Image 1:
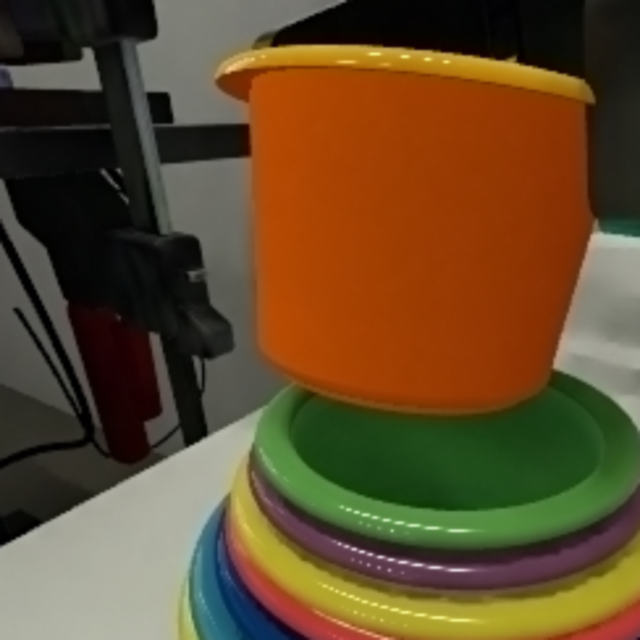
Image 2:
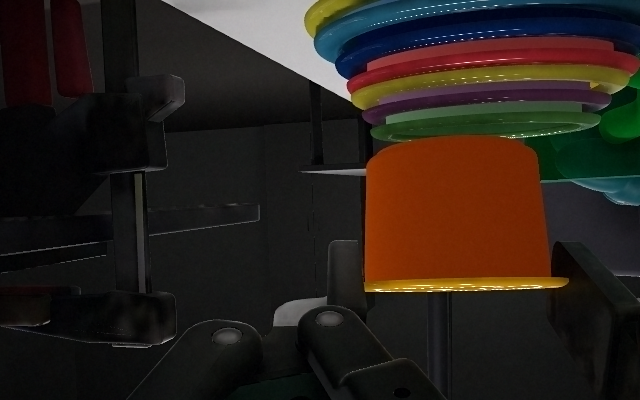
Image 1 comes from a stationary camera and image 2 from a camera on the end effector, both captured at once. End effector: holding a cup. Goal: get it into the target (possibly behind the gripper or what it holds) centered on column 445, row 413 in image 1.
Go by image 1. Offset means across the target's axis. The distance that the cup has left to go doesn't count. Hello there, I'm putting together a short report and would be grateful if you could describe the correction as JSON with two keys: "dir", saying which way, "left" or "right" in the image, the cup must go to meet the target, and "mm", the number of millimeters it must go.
{"dir": "right", "mm": 6.5}

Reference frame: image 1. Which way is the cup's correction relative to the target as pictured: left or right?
Right

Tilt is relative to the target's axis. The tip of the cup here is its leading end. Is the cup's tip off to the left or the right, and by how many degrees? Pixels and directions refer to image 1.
The left, 6°

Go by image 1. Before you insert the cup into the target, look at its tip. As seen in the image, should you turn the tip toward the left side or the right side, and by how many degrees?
The right side, 6 degrees

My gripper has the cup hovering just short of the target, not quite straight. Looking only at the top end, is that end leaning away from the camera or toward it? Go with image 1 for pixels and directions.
Away from the camera.

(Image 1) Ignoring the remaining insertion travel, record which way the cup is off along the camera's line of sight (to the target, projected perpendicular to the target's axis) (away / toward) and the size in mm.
Away, 4.7 mm
